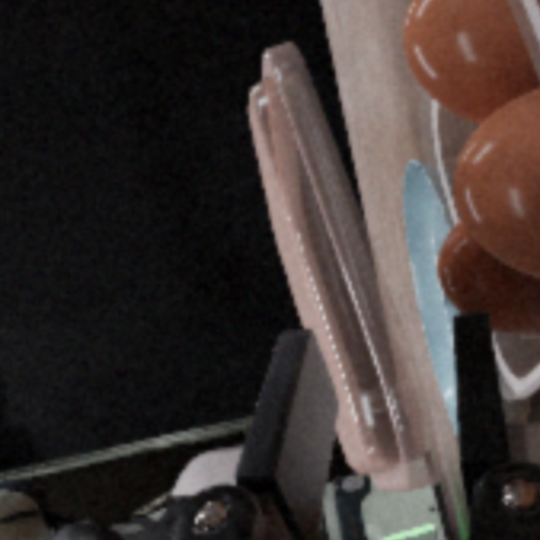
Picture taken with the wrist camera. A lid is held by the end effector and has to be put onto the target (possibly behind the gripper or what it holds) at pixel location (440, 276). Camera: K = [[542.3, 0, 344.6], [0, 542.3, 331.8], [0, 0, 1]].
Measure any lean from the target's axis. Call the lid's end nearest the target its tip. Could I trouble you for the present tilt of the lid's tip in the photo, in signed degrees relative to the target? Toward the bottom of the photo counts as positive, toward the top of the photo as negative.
-3.9°
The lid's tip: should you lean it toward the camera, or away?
toward
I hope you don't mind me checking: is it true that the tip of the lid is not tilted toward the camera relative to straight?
Yes
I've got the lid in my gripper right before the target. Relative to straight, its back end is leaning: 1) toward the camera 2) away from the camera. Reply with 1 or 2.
1
